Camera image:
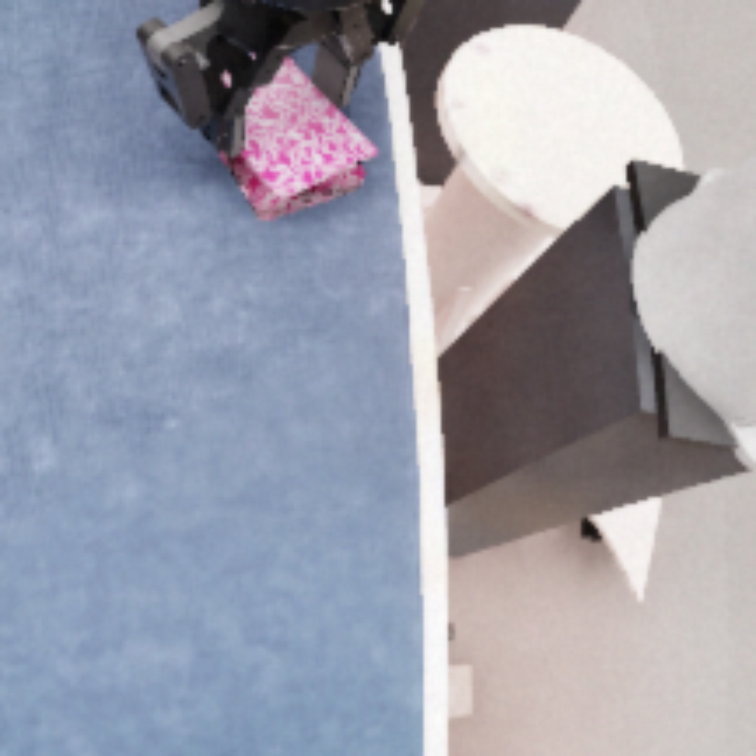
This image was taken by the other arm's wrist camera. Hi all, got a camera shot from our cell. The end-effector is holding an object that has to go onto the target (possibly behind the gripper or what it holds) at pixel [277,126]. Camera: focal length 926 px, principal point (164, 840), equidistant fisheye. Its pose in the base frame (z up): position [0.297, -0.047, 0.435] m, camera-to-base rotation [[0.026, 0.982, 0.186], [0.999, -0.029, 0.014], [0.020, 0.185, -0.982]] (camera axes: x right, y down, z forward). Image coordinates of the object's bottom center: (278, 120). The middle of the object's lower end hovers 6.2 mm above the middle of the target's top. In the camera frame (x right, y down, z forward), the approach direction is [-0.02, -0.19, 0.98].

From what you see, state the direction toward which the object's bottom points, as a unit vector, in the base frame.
[0.10, 0.07, -0.99]
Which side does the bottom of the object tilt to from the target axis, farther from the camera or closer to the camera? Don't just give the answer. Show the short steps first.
If it were straight, the object would be seen about 35° from end-on
It's seen about 40° from end-on
Its rear end leans 40 - 35 = 5° farther from the camera, so its bottom points closer to the camera
So: Closer
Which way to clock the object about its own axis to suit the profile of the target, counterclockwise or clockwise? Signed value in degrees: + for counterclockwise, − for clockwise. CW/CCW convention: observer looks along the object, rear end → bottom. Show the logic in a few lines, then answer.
Across its bottom, its midline runs from (230, 144) to (325, 99)
Matched to the target, that would run from (224, 138) to (330, 105)
So it's rolled about 10° counterclockwise
So: -10
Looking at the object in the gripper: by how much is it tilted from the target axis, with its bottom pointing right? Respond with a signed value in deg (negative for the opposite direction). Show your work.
Bottom at (278, 120)
10 mm back along its center line: (279, 108)
If it were straight, that would be at (281, 110)
The difference has a component of 2.0 px left
At about 2.08 px/mm, that's 2.0 / 2.08 = 1.0 mm
Its rear end leans asin(1.0 / 10) = 6° that way, so its bottom points right
So: 6
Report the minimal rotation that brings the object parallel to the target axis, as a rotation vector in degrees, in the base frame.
[-4, 6, 0]
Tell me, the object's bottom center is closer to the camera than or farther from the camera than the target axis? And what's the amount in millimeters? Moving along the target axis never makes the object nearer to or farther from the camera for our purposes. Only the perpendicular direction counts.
Can't tell exactly from this view: probably between 2.0 mm closer and 8.0 mm farther. I'd look again from closer, or from another side.
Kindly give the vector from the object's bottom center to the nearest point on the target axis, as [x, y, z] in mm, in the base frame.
[-0.7, 0.0, 0.0]
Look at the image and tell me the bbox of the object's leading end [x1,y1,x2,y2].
[177, 50, 380, 201]
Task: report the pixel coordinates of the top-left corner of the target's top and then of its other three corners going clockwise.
(185, 81), (288, 52), (369, 177), (263, 209)
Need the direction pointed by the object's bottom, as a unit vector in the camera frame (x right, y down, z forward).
[0.06, -0.08, 0.99]
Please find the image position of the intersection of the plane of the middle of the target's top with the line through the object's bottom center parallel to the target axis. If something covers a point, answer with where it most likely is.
(277, 127)
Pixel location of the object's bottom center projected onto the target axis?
(278, 119)
